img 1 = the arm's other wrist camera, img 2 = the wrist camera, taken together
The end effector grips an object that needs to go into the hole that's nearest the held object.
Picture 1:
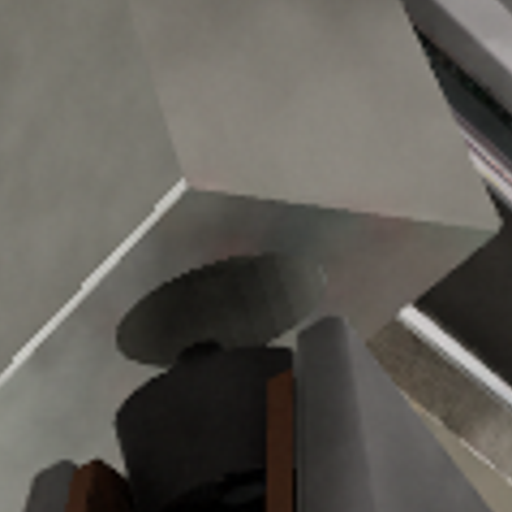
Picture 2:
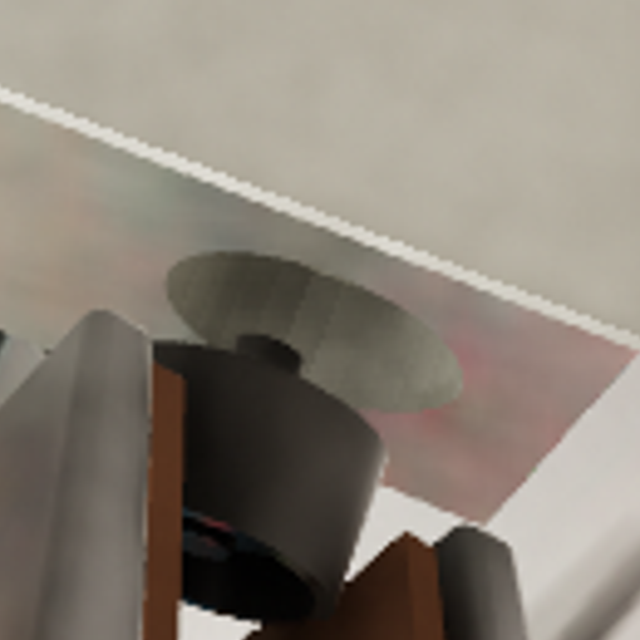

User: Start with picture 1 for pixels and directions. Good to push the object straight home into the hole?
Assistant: No. Move the object 0.0027 m to the right. Then guide it straight in.
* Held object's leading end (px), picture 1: [200, 353]
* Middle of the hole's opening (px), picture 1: [222, 313]
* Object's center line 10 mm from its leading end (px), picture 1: [236, 469]
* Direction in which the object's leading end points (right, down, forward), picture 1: [-0.29, -0.80, 0.53]
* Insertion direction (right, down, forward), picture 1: [-0.29, -0.81, 0.51]
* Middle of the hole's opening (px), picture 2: [310, 334]
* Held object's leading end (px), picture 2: [269, 351]
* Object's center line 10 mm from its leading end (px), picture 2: [209, 511]
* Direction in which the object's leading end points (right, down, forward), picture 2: [0.38, -0.85, 0.35]
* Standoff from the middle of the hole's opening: 0.0027 m
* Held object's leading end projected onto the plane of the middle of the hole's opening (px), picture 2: [285, 310]
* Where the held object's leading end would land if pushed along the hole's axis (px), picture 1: [191, 323]
